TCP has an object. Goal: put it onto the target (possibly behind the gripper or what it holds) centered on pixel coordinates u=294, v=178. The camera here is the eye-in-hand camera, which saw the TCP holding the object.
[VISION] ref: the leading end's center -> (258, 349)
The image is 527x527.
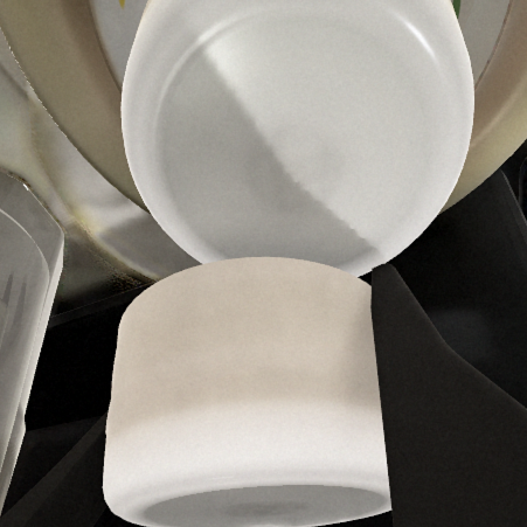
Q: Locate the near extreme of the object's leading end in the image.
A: (258, 256)

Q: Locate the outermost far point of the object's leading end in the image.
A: (258, 402)

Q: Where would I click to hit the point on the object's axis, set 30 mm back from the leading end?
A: (265, 501)

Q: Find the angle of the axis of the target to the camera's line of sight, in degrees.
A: 32.5 degrees

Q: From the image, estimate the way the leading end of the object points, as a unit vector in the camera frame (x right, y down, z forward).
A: [-0.06, -0.89, 0.46]

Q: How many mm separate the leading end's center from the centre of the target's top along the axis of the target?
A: 9.3 mm

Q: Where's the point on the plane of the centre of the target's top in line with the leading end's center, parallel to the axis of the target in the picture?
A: (260, 314)

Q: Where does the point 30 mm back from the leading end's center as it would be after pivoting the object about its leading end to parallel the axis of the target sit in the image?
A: (250, 497)

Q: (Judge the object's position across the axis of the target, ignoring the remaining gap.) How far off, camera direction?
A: 31.6 mm too far from the camera.

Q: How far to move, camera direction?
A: 31.6 mm toward the camera.

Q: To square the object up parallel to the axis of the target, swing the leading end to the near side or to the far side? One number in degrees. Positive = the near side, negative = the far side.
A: -5.7

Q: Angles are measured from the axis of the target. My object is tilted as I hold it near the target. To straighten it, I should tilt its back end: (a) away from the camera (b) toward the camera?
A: b

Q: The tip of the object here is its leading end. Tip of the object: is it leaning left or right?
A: Left.

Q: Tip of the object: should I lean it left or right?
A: Right.

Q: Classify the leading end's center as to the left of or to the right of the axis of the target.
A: Left

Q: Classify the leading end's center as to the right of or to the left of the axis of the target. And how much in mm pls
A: Left, 5.2 mm
